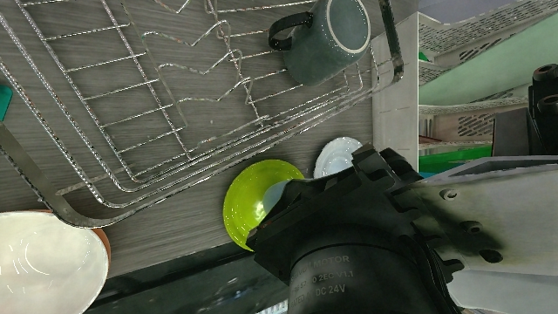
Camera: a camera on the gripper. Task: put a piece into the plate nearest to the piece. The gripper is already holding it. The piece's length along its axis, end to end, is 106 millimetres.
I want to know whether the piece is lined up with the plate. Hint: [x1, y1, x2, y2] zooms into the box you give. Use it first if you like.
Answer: [180, 90, 350, 260]
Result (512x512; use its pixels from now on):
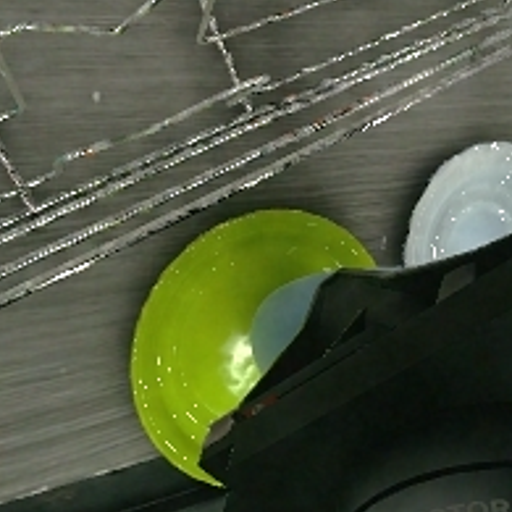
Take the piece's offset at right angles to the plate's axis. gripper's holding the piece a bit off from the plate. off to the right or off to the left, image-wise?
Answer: to the right
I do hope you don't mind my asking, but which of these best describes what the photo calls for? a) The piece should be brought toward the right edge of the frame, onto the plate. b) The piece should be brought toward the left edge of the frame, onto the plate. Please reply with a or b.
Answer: b
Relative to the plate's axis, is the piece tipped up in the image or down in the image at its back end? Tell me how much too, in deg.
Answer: Up, 7°
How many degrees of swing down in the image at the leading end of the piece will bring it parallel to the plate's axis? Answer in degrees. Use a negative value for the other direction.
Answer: -7
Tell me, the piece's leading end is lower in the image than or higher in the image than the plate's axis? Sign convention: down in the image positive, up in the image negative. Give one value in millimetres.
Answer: -9.8
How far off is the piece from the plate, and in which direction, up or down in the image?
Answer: 9.8 mm up
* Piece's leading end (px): (295, 333)
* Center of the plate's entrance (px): (276, 349)
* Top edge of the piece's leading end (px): (292, 283)
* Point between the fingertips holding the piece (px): (361, 275)
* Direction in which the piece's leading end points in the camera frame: [-0.43, 0.07, 0.90]
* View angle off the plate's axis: 29°
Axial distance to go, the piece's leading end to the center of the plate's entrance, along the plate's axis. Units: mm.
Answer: Unclear at this size: about 0 to 22 mm. A closer look would help.
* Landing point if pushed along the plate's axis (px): (290, 329)
